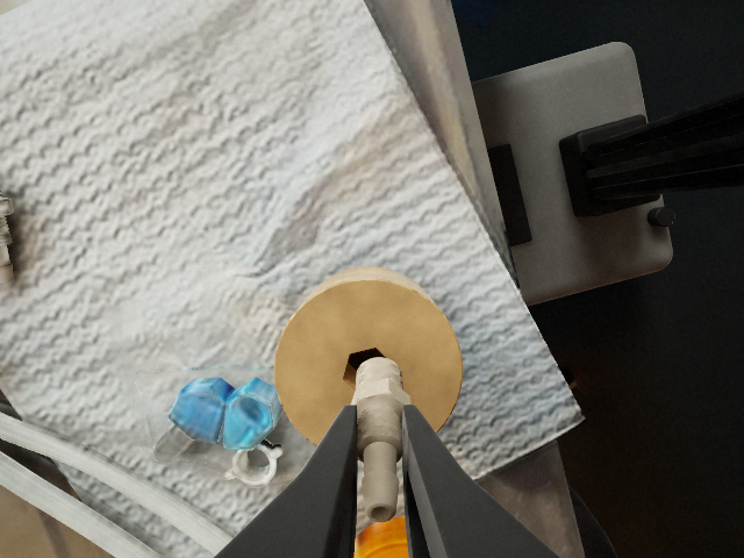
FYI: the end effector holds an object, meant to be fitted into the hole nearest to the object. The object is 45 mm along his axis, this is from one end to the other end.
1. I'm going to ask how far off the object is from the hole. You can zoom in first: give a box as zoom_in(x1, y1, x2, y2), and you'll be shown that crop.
zoom_in(250, 260, 520, 530)
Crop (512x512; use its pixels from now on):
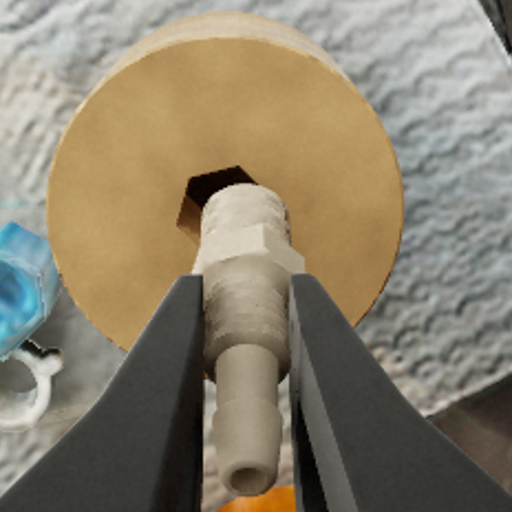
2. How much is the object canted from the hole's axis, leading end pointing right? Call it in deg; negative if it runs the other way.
1
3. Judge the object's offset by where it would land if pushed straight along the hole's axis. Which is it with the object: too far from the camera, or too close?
Too close to the camera, 5 mm.
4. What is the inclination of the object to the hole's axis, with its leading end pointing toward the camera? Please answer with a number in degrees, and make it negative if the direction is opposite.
19
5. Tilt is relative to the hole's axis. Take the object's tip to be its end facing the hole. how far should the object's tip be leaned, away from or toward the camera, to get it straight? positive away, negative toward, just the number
+19°
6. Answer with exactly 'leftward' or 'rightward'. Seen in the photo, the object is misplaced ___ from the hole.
rightward
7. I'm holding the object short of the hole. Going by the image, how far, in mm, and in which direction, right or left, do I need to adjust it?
3 mm, left
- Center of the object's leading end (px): (245, 217)
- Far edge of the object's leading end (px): (245, 251)
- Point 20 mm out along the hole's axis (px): (223, 256)
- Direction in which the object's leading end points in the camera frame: [0.01, -0.43, 0.90]
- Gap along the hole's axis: 18 mm
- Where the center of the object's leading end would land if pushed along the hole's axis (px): (243, 183)
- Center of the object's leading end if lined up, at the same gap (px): (224, 250)
